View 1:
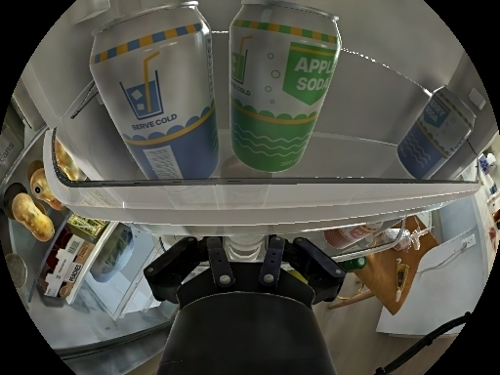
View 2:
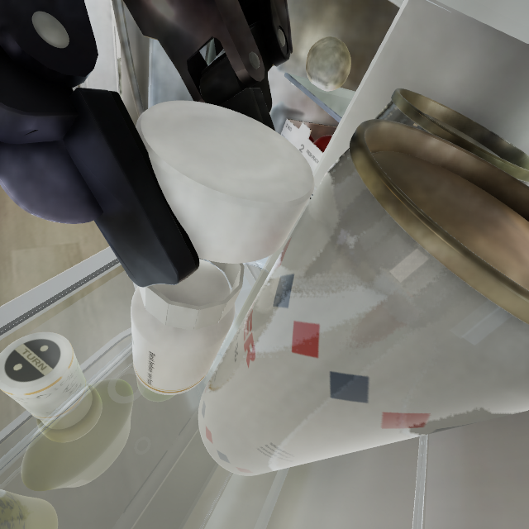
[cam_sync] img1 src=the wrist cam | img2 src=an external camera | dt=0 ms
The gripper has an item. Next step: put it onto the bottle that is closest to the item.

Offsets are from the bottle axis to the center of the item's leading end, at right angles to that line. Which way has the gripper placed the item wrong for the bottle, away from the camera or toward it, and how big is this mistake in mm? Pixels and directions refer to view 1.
Away from the camera, 3 mm.
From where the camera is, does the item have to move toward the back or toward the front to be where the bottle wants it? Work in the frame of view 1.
front
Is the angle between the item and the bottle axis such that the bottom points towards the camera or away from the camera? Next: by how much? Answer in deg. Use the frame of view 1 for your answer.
towards, 1 deg
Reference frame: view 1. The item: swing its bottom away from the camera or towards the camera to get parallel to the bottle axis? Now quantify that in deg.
away, 1 deg
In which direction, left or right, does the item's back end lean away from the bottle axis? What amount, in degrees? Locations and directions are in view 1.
left, 1 deg
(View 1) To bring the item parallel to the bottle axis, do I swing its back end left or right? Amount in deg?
right, 1 deg
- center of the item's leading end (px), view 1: (245,231)
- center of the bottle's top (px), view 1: (244,240)
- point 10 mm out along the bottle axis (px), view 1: (244,238)
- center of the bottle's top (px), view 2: (195,264)
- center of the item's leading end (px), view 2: (217,205)
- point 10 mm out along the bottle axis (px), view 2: (200,246)
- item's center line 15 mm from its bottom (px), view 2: (231,158)
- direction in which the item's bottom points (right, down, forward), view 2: [-0.35, 0.62, 0.70]
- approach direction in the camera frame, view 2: [-0.33, 0.62, 0.71]
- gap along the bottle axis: 30 mm
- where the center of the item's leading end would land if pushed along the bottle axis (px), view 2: (200,269)
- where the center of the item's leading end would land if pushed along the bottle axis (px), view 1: (244,238)
